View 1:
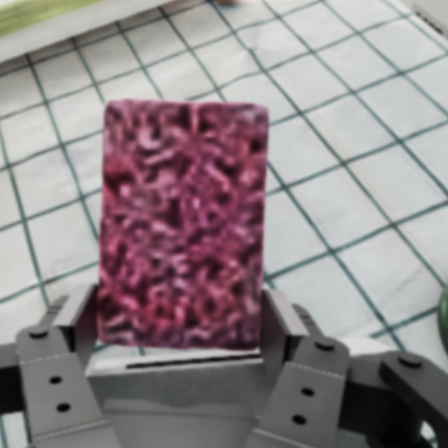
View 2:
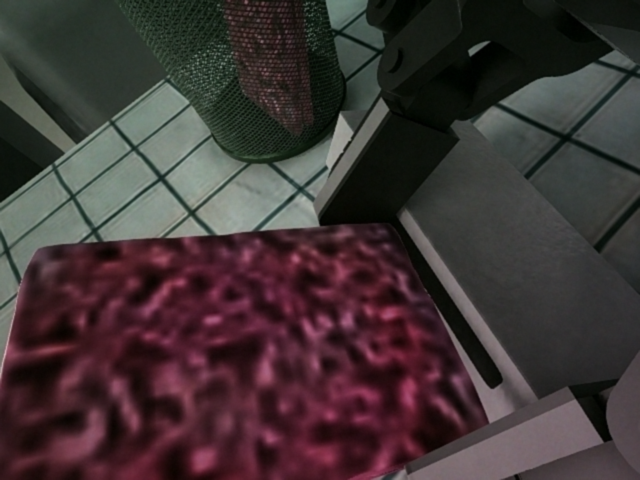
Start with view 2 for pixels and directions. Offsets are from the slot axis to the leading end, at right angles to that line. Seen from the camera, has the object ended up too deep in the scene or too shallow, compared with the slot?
Too shallow
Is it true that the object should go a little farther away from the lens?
Yes
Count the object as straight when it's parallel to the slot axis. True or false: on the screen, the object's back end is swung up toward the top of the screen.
True
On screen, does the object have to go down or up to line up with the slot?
Up
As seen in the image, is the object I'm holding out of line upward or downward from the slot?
downward
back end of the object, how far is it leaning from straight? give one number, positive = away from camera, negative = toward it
+4°
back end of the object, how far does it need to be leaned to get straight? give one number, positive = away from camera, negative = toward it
-4°
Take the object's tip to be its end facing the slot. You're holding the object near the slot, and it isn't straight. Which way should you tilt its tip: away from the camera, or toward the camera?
away
